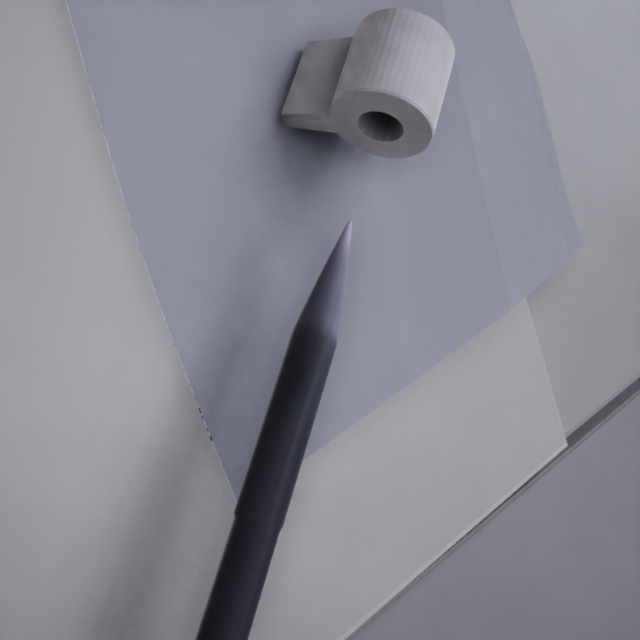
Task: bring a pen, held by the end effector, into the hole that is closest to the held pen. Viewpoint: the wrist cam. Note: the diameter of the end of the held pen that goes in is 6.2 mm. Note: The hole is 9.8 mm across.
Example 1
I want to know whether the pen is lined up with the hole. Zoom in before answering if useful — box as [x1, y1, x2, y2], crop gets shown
[180, 30, 550, 400]
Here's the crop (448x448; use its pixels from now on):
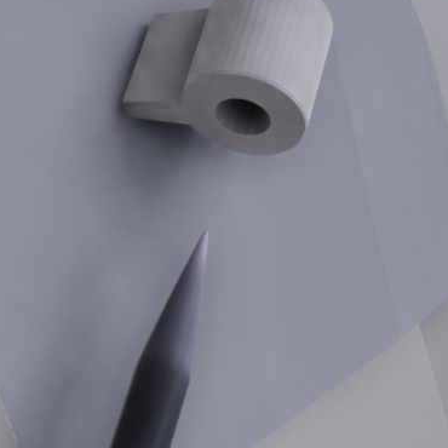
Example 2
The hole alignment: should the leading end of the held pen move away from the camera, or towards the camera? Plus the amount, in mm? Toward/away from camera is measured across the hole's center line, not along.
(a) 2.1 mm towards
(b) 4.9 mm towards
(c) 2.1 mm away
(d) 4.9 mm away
a
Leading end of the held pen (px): (205,232)
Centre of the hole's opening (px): (242,117)
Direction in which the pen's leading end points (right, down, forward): [0.27, -0.91, 0.32]
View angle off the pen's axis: 63°
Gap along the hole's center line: 22.0 mm
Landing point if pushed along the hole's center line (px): (238,123)
